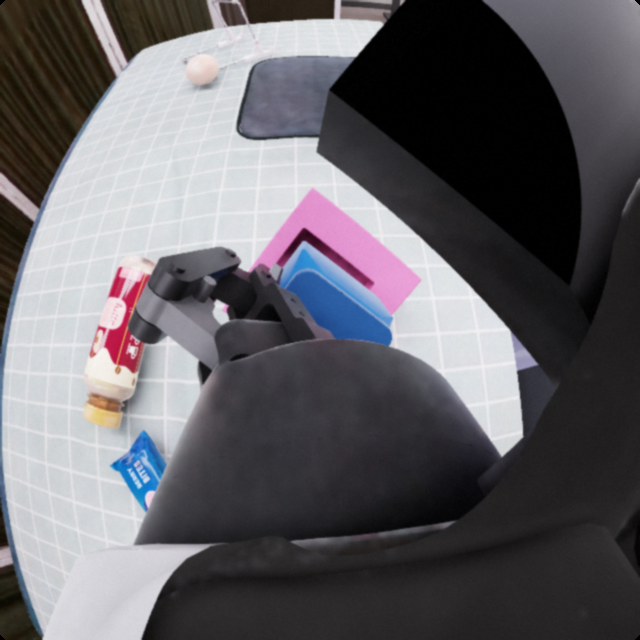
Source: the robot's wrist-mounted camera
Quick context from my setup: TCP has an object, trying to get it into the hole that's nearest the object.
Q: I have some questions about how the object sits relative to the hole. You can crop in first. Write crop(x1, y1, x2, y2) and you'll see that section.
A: crop(190, 190, 430, 430)
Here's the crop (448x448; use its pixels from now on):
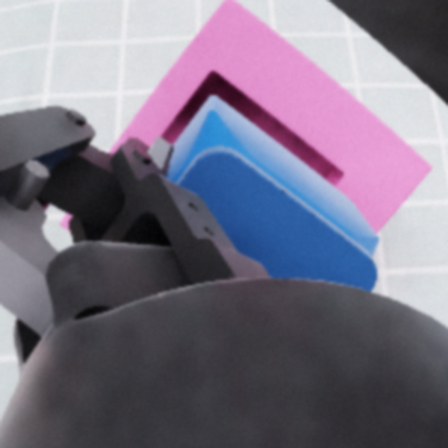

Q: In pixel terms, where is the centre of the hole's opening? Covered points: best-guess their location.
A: (227, 188)

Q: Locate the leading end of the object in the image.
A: (229, 217)

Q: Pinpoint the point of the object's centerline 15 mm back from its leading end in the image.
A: (231, 232)

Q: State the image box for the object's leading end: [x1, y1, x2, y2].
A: [107, 92, 353, 326]

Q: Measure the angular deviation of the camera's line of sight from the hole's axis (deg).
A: 16

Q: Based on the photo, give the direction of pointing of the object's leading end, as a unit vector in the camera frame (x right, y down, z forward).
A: [-0.04, -0.36, 0.93]

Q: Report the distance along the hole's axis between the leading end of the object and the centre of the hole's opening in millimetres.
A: Can't tell exactly from this far: about 18 to 41 mm. A closer look would settle it.

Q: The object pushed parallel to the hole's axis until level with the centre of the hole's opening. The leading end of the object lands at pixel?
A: (227, 198)

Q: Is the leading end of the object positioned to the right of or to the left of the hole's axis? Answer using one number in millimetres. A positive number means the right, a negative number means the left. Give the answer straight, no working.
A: -0.9

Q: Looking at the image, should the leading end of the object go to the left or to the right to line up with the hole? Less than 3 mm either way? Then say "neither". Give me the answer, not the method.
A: neither

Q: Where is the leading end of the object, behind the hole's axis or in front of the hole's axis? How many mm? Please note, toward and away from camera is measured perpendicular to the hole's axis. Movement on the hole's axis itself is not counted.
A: 3.9 mm behind

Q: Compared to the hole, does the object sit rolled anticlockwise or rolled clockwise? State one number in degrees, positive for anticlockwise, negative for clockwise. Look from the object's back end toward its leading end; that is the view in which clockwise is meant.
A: 1

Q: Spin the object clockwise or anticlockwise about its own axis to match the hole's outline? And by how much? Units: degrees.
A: 1 degree clockwise

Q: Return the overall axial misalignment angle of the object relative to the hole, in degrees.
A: 1
